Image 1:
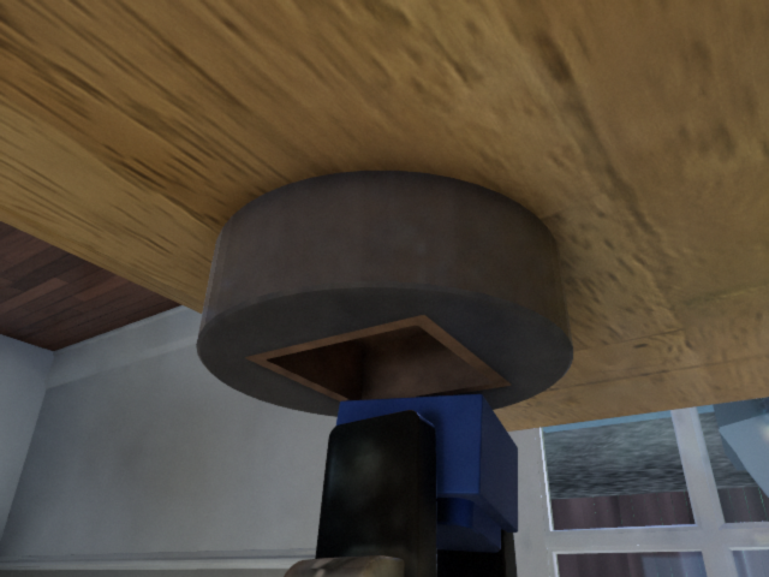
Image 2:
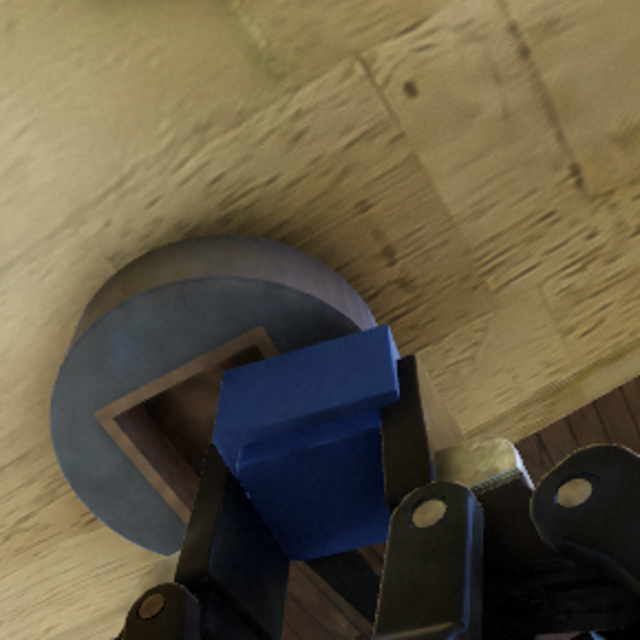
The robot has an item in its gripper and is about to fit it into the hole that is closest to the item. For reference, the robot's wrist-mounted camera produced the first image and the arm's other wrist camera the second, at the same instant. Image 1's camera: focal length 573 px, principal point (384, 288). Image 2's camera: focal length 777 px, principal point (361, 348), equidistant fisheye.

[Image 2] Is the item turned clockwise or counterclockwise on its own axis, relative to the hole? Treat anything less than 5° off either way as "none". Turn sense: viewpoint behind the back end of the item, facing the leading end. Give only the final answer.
clockwise
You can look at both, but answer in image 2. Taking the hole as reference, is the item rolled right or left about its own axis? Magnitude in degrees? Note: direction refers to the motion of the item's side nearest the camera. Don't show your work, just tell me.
right, 8°
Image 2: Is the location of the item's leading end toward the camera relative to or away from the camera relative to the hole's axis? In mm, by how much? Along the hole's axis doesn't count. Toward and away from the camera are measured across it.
toward, 9.1 mm
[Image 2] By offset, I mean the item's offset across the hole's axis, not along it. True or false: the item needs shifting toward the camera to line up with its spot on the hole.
False
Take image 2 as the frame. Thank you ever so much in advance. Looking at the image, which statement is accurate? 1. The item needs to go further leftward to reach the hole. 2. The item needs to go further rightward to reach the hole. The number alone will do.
1
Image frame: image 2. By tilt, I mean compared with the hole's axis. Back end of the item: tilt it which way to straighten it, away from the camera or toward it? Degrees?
Toward the camera, 5°
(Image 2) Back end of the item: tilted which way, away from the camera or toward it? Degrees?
Away from the camera, 5°
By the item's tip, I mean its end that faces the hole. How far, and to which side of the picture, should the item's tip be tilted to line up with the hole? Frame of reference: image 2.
5° to the left
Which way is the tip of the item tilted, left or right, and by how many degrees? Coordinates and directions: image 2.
Right, 5 degrees
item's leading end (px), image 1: (432, 424)
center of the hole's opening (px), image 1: (384, 371)
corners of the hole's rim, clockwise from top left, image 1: (265, 359), (417, 324), (494, 383), (361, 405)
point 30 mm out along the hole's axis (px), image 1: (380, 534)
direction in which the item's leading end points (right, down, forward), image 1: [0.12, -0.83, 0.54]
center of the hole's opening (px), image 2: (225, 441)
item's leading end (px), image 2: (331, 411)
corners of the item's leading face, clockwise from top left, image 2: (222, 371), (387, 322), (432, 448), (284, 486)
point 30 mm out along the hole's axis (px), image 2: (224, 545)
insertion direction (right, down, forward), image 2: [-0.13, -0.49, 0.86]
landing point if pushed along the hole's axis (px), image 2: (329, 397)
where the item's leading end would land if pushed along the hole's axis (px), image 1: (432, 403)
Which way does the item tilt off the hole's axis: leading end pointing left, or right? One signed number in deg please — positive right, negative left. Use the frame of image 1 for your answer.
5
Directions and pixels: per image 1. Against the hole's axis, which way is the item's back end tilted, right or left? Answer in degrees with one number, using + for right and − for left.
-5
